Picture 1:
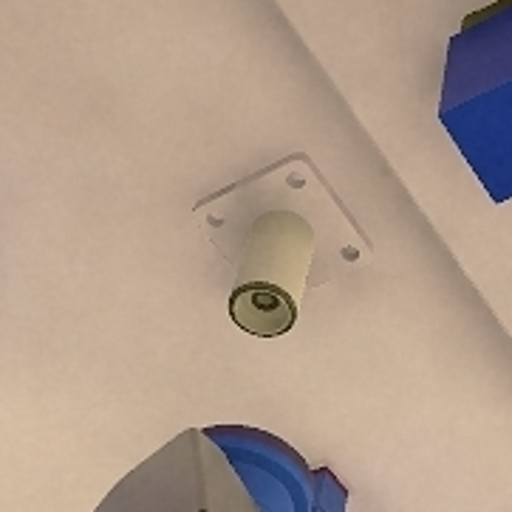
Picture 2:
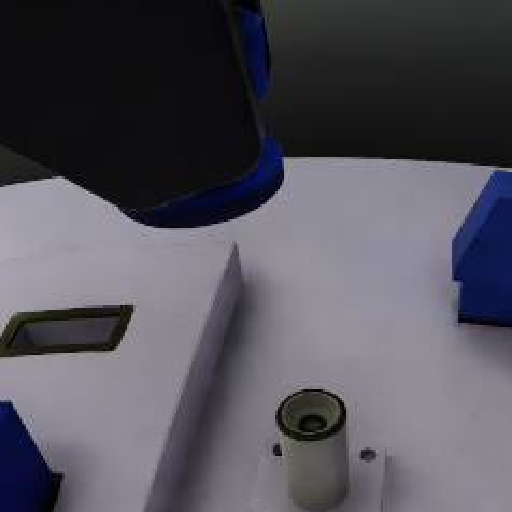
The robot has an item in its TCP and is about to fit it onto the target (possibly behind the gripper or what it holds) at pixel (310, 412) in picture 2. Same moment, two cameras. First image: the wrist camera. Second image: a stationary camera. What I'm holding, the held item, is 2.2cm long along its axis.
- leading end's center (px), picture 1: (245, 471)
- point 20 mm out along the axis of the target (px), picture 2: (296, 274)
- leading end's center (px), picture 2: (200, 188)
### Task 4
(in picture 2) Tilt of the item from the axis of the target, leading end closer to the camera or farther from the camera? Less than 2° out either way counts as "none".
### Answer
none
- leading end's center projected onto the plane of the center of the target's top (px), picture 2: (249, 427)
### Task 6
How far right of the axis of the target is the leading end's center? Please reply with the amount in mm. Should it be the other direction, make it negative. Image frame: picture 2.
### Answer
-7.3
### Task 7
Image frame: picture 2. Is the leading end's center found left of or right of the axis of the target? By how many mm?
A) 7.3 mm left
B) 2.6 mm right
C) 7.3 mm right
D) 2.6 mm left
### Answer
A
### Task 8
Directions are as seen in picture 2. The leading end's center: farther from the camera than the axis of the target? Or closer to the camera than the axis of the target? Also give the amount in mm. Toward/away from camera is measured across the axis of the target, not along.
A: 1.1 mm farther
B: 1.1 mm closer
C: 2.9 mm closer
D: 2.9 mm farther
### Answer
B
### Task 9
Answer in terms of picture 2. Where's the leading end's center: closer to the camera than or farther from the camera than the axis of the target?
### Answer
closer
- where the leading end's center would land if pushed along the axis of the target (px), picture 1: (294, 274)
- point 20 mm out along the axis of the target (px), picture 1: (230, 428)
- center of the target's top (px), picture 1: (261, 312)
